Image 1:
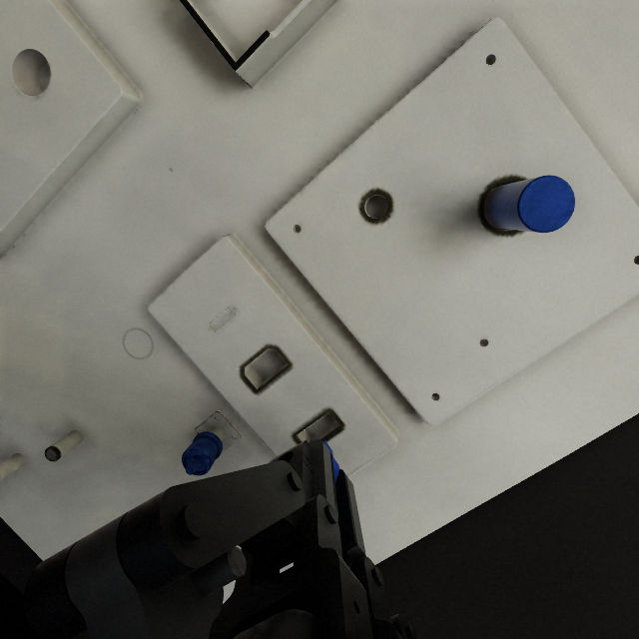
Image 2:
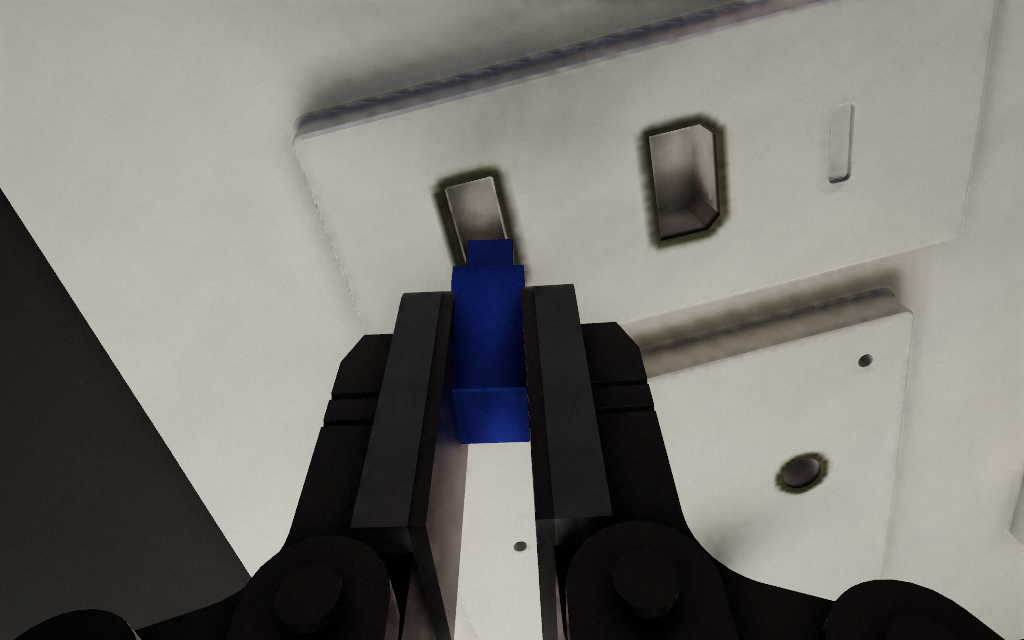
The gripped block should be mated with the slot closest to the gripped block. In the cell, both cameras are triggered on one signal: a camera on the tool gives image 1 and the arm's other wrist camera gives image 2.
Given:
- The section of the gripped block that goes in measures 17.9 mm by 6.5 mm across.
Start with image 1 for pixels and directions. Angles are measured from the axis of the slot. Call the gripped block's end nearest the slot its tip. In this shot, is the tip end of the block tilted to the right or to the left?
It's tilted to the left.

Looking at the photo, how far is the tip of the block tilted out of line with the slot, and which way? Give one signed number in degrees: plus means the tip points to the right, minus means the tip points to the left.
-11°

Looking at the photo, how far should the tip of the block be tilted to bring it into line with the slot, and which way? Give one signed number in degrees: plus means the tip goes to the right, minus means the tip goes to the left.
11°

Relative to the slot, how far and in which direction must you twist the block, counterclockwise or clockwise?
Twist it 8° counterclockwise.

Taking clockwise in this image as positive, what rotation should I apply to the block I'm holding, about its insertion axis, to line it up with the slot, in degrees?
-8°

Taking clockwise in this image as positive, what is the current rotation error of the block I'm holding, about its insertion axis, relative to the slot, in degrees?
+8°
